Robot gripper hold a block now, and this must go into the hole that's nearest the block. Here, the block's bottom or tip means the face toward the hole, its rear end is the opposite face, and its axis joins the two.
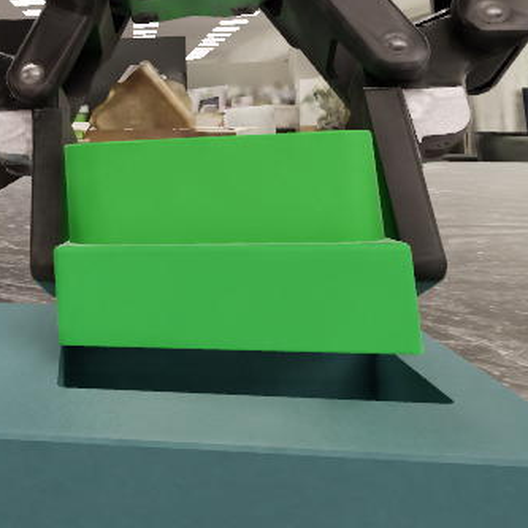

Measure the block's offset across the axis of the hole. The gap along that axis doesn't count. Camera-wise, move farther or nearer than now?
Nearer

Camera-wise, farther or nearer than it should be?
Farther

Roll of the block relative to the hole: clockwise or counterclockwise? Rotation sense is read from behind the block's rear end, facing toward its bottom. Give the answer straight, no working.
Clockwise

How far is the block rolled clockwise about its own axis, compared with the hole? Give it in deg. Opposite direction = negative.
+8

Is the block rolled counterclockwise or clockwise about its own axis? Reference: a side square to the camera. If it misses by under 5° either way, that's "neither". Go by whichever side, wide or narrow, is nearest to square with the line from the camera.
neither

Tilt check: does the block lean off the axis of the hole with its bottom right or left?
Right

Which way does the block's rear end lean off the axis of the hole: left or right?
Left

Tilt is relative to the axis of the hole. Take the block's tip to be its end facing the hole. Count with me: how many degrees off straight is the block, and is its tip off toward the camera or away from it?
5 degrees, toward the camera.
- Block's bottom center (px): (225, 331)
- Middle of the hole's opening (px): (229, 359)
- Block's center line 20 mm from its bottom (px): (216, 230)
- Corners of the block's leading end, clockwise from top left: (80, 314), (378, 318), (426, 355), (57, 345)
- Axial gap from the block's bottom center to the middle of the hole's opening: 4.9 mm
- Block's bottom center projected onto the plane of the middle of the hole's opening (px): (226, 356)
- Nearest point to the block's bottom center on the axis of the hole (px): (228, 334)
